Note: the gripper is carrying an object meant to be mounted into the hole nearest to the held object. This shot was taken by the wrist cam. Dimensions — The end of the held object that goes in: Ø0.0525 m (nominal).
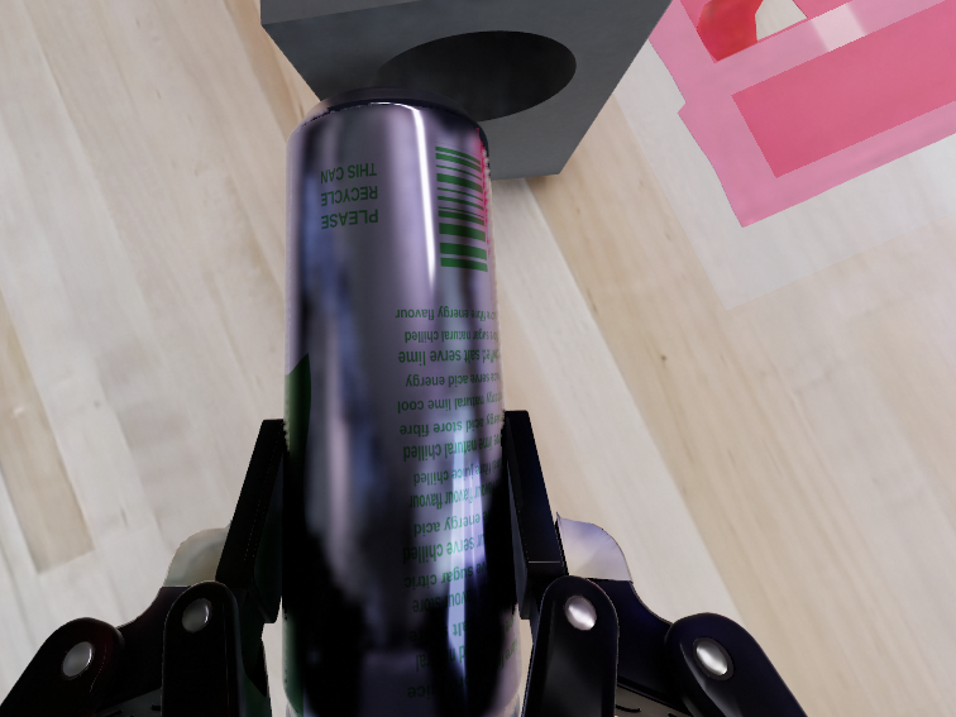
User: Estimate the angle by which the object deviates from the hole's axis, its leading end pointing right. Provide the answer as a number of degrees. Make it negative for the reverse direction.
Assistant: 1.1
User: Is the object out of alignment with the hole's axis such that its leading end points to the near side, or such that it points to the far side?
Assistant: Far side
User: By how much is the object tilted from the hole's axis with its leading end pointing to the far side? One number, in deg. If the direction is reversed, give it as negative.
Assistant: 6.0
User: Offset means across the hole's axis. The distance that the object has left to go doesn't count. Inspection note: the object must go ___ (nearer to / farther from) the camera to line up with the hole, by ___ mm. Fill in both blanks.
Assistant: Farther from, 3.1 mm
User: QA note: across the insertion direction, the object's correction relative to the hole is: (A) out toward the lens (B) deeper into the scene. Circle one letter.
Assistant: B
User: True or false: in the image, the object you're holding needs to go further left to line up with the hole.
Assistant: False
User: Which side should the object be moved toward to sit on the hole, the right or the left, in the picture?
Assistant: right
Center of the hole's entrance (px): (469, 87)
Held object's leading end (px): (386, 128)
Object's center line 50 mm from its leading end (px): (391, 316)
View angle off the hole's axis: 66.4°
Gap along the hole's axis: 10.6 mm
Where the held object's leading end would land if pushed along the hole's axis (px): (384, 90)
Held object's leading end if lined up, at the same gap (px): (471, 125)
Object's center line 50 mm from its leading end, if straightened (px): (397, 317)
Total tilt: 6.1°
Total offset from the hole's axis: 22.9 mm
